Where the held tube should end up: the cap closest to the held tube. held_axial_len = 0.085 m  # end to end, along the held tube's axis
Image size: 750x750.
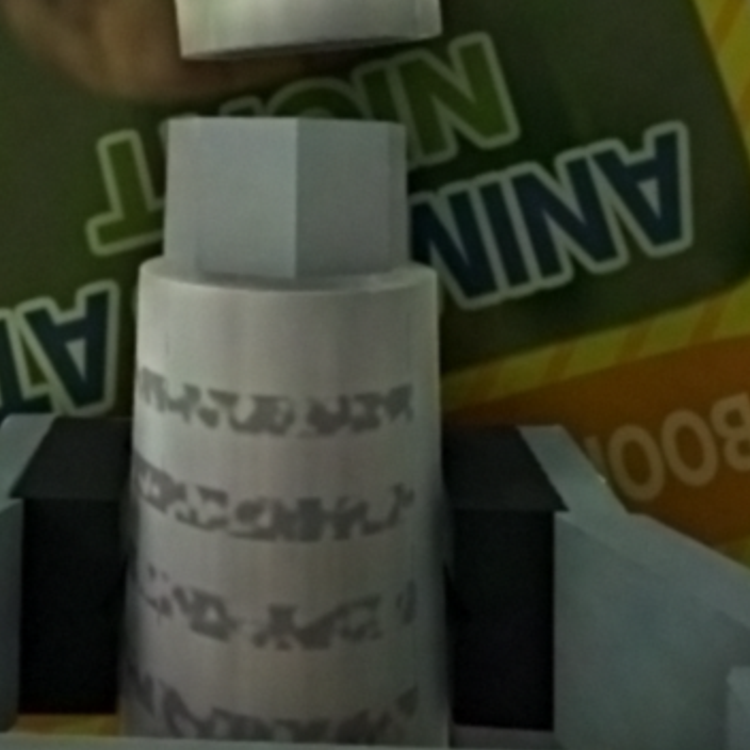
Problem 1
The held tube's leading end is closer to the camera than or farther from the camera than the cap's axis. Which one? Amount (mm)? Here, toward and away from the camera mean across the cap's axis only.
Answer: Hard to tell from this view: somewhere between 19 mm closer and 3 mm farther. I'd look again from closer, or from another side.
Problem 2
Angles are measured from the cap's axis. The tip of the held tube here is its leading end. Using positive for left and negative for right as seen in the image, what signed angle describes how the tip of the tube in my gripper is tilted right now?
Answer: -6°
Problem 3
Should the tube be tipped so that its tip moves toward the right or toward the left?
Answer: Its tip should move toward the left.
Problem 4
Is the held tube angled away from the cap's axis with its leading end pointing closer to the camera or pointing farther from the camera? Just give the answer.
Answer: Farther
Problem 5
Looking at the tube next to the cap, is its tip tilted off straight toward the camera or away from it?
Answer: Its tip is tilted off away from the camera.
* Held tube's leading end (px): [287, 121]
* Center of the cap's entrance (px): [310, 47]
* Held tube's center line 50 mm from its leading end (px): [282, 684]
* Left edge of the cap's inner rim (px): [197, 58]
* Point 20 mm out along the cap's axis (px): [328, 229]
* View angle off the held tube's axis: 88°
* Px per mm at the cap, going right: 9.0
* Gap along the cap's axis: 8 mm
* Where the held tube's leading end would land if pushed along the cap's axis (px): [280, 47]
